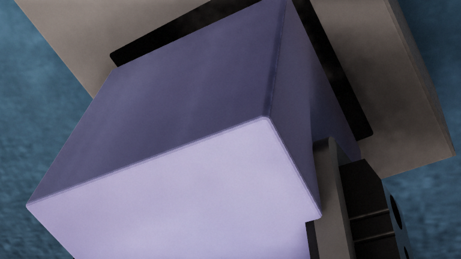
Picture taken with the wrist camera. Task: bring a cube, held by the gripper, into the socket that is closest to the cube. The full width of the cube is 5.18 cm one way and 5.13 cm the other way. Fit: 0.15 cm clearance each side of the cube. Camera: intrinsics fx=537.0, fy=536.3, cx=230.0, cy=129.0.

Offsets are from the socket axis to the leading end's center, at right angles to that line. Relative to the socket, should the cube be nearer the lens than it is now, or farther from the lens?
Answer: Nearer

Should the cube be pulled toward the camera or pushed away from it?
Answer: pulled

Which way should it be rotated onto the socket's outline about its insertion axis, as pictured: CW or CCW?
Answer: CCW
